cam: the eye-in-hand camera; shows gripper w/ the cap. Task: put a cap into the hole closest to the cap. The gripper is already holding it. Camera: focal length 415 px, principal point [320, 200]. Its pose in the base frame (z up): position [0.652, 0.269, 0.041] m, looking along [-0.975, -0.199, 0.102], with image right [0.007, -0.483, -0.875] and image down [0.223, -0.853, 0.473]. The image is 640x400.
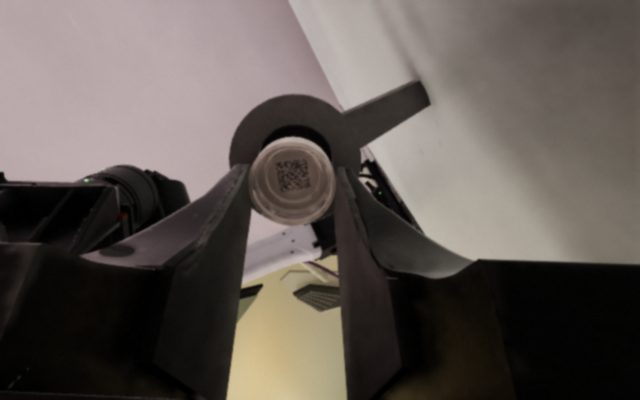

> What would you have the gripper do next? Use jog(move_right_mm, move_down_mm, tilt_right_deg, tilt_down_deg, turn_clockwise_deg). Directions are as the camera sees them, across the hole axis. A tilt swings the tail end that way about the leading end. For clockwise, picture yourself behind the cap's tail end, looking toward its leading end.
jog(0.4, -0.1, 0, -3, 0)
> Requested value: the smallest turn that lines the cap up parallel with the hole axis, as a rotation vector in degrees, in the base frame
[0, 2, 2]
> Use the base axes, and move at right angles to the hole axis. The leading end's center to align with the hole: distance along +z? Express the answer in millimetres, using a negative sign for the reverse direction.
-0.4
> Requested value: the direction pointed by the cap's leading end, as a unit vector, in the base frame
[-0.99, 0.10, -0.03]
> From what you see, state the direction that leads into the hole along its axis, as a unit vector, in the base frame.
[-1.00, 0.06, 0.00]
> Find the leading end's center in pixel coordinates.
[293, 174]
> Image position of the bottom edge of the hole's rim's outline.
[296, 198]
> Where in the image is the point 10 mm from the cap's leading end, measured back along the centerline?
[292, 182]
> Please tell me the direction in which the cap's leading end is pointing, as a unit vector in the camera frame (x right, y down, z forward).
[-0.03, -0.32, 0.95]
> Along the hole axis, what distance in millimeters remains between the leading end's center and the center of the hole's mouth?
Unclear from nearly end-on: roughly 11 to 30 mm. A side view would settle it.
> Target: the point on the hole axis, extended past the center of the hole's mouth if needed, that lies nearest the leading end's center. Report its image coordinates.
[294, 174]
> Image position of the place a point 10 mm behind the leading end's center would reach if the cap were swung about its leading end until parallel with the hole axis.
[292, 180]
